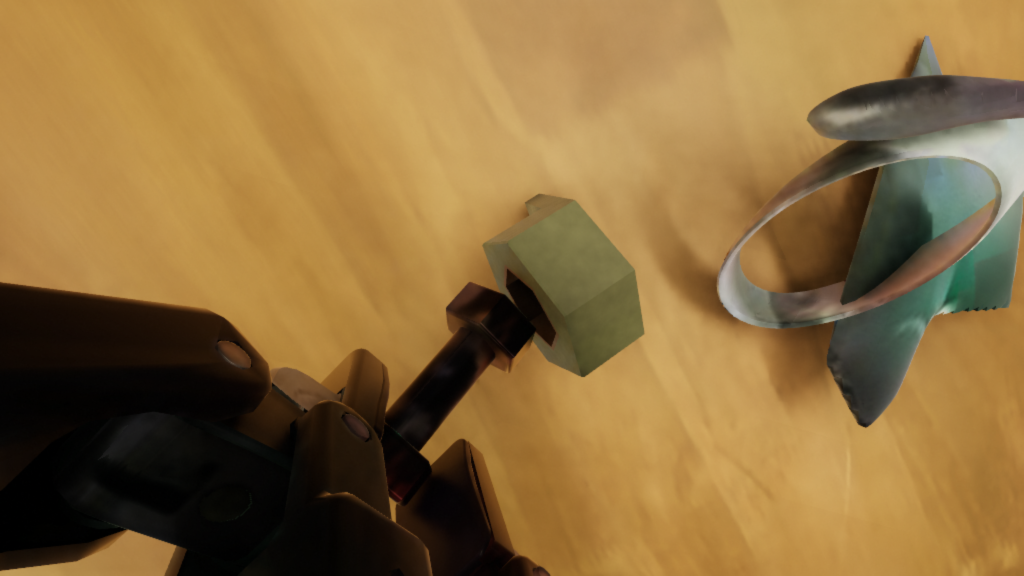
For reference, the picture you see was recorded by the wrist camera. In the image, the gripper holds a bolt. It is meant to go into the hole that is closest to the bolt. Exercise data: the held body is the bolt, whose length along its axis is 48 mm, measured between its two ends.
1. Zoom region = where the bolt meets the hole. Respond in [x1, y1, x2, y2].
[200, 170, 560, 530]
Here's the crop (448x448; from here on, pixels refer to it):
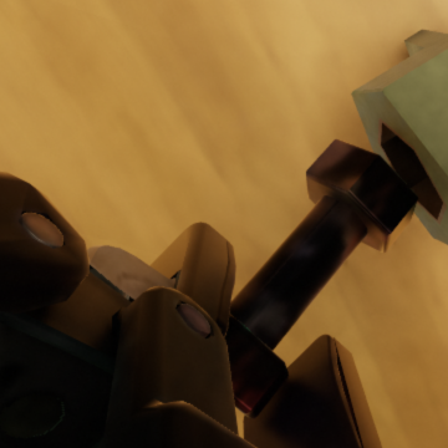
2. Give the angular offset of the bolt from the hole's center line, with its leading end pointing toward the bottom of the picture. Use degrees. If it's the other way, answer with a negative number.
-16
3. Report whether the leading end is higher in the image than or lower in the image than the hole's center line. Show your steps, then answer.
Leading end at [377, 176], hole at [410, 172]
Gap along the axis ≈ 7.0 mm
Pushed straight in, it lands at [406, 157]
Its miss has a component of 14.2 px toward the top of the picture
Scale that way ≈ 4.95 px/mm
Offset = 14.2 / 4.95 = 2.9 mm
=> Higher
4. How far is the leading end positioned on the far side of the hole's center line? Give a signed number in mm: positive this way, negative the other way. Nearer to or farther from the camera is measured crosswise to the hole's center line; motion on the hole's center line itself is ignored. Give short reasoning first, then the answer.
Leading end at [377, 176], hole at [410, 172]
Gap along the axis ≈ 7.0 mm
Pushed straight in, it lands at [406, 157]
Its miss has a component of 5.0 px nearer to the camera
Scale that way ≈ 1.26 px/mm
Offset = 5.0 / 1.26 = 4.0 mm
=> -4.0
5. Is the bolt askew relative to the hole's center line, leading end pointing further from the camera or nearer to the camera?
Further
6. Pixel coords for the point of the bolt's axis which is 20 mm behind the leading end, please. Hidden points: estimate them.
[312, 253]
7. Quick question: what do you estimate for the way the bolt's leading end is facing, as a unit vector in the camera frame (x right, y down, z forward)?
[0.60, -0.70, 0.40]
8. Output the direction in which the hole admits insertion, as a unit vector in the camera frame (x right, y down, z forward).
[0.82, -0.52, 0.25]
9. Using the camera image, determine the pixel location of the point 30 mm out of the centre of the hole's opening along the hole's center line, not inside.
[285, 254]
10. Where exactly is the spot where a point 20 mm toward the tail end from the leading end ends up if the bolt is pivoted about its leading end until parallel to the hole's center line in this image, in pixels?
[291, 232]
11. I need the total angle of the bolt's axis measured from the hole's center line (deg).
19
